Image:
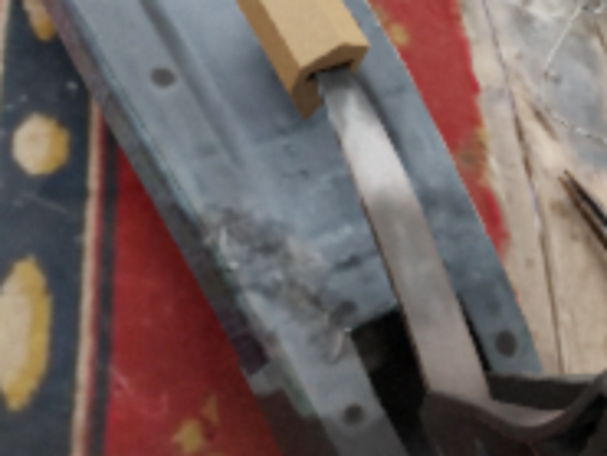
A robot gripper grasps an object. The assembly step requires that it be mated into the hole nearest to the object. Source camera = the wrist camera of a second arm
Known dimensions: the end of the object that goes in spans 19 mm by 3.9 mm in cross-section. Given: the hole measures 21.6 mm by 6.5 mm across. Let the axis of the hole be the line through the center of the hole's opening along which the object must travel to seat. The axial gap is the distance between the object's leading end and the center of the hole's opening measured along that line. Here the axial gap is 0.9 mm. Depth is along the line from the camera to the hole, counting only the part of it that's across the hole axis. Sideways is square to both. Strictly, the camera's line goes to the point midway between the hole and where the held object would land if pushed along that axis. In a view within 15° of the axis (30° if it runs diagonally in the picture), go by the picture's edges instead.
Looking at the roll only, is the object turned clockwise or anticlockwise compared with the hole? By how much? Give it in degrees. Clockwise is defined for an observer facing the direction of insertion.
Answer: Unclear from this view: somewhere between 6 deg clockwise and 26 deg anticlockwise. I'd look again from closer, or from another side.

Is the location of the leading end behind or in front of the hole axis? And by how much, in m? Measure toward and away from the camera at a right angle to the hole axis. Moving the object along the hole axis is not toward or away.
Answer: Hard to tell from this view: probably between 0.0060 m in front and 0.0080 m behind. A closer look or another angle would help.
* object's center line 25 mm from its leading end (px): (357, 127)
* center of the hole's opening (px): (329, 70)

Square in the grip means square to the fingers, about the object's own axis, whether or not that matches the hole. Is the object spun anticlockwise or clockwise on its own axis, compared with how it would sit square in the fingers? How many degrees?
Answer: Hard to tell from this view: somewhere between 20 deg clockwise and 11 deg anticlockwise. A closer look or another angle would help.
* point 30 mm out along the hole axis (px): (367, 137)
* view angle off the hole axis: 68 deg

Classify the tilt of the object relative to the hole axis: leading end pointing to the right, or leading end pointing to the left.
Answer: right

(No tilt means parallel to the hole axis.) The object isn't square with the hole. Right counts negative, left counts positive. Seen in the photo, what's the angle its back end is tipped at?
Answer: 5°
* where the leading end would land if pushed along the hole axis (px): (330, 69)
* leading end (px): (331, 71)
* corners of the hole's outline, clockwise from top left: (308, 73), (355, 58), (350, 67), (304, 82)

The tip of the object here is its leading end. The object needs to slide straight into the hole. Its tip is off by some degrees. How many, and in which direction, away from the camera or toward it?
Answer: 5 degrees, away from the camera.
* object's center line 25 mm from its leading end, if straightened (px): (363, 127)
